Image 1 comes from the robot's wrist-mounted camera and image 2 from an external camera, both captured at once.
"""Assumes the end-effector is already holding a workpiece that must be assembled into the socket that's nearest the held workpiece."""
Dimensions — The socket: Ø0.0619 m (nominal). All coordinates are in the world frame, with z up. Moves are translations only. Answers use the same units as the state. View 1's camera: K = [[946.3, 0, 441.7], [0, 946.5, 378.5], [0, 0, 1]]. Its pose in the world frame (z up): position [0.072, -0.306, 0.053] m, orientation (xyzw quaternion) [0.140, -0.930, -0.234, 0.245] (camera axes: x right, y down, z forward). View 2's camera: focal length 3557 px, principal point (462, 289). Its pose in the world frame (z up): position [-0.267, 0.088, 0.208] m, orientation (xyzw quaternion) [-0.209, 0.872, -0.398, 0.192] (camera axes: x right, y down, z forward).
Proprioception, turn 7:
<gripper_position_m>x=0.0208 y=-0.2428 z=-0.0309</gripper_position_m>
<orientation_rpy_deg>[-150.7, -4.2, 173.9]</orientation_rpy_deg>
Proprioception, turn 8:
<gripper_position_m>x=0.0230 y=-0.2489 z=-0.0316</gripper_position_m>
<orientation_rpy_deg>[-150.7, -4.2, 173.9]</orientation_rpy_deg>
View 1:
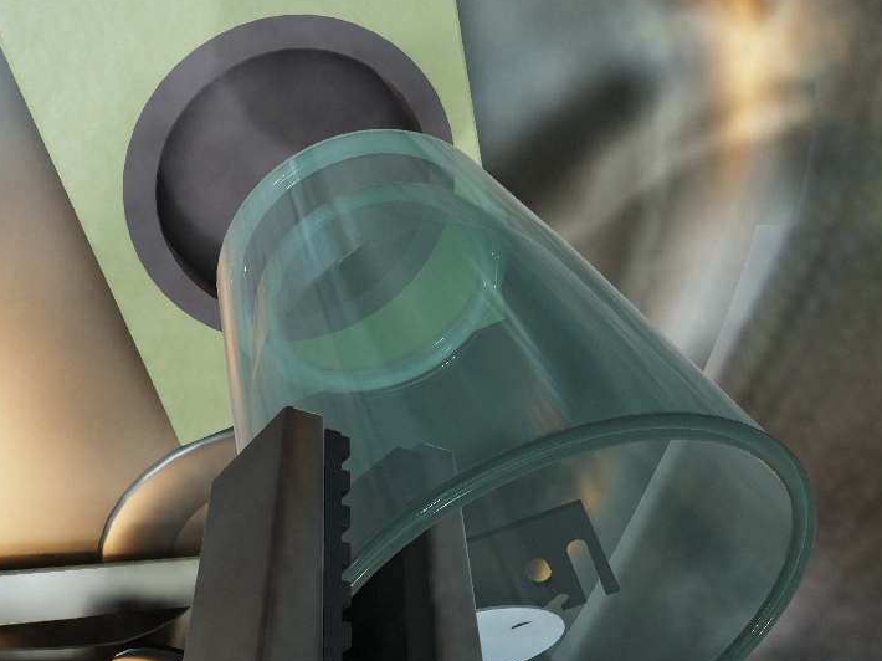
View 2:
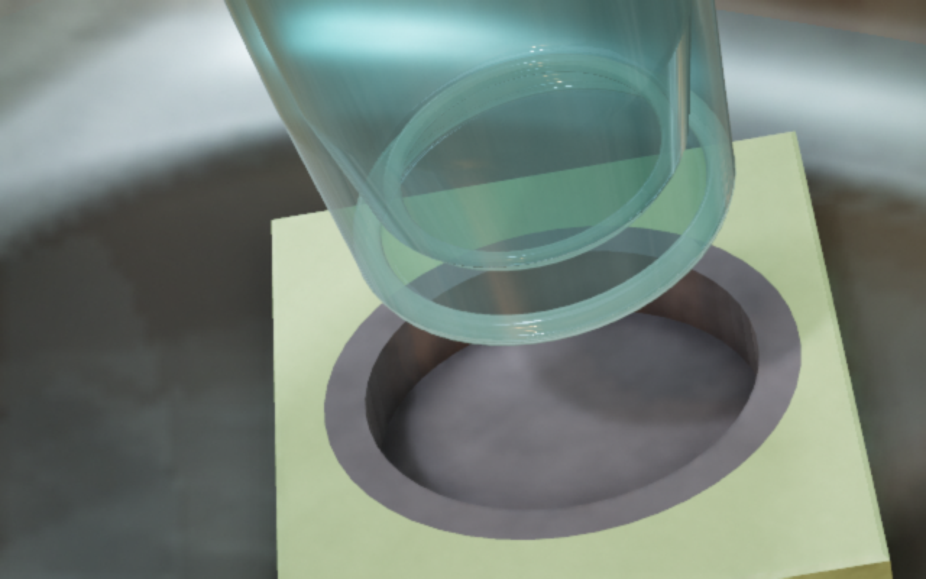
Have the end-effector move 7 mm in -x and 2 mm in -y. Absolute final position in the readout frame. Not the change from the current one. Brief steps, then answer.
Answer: Now at x=0.0230 y=-0.2489 z=-0.0316
Move by x=-0.0070 y=-0.0020 z=0.0000
x: 0.0230 - 0.0070 = 0.0160
y: -0.2489 - 0.0020 = -0.2509
z: -0.0316 + 0.0000 = -0.0316
So: x=0.0160 y=-0.2509 z=-0.0316
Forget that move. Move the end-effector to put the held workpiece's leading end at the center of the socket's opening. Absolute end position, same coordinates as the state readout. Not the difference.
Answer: x=0.0272 y=-0.2500 z=-0.0660
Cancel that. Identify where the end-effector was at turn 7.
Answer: x=0.0208 y=-0.2428 z=-0.0309
